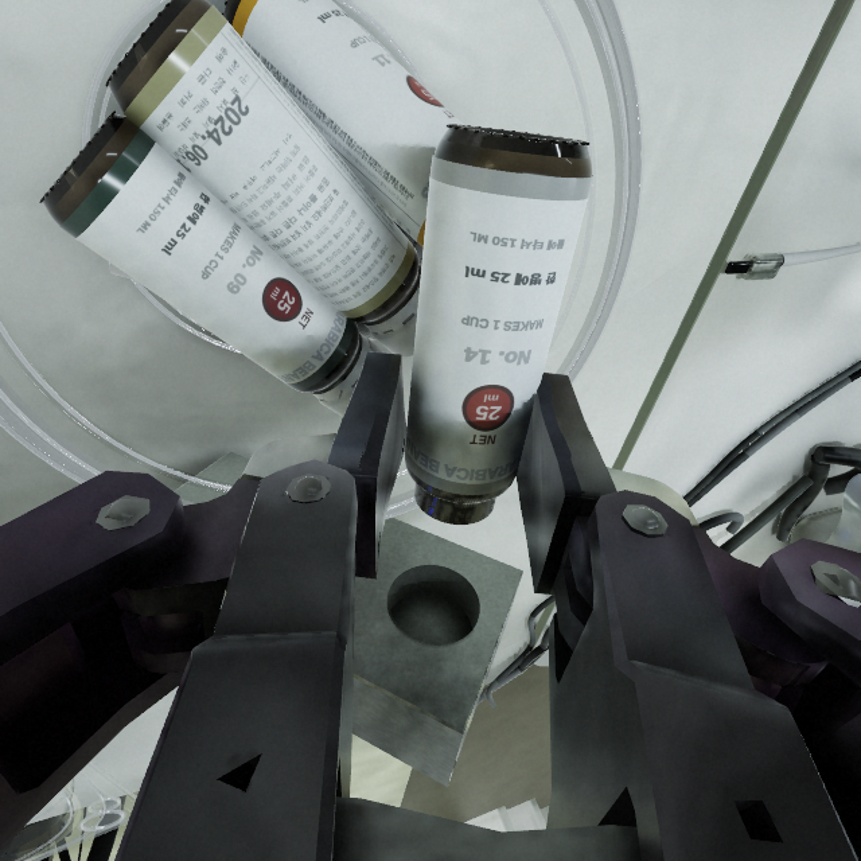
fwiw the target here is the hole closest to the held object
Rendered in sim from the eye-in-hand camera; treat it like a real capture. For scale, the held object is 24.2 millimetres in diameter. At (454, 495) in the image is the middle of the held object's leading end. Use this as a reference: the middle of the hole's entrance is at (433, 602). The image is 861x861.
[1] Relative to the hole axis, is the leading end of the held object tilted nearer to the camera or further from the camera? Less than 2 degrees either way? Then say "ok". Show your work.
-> If it were straight, the held object would be seen about 48° from end-on
It's seen about 49° from end-on
Its rear end leans 49 - 48 = 1° further from the camera, so its leading end points nearer to the camera
Answer: ok
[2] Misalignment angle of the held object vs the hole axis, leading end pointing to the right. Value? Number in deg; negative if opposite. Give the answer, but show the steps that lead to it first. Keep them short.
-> Leading end at (454, 495)
50 mm back along its center line: (493, 271)
If it were straight, that would be at (494, 273)
The difference has a component of 0.9 px to the left
At about 5.99 px/mm, that's 0.9 / 5.99 = 0.2 mm
Its rear end leans asin(0.2 / 50) = 0° that way
Answer: 0
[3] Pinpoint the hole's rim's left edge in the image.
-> (387, 592)
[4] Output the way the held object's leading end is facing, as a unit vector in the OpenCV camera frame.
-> [-0.10, 0.83, 0.55]
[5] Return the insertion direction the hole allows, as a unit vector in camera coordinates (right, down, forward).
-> [-0.10, 0.82, 0.57]
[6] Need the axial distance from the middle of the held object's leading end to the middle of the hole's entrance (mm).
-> 38.6 mm
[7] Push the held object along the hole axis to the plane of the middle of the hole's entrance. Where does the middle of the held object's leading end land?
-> (435, 602)
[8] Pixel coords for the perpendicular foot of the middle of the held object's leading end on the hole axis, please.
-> (452, 495)
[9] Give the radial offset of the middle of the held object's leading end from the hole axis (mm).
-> 0.5 mm
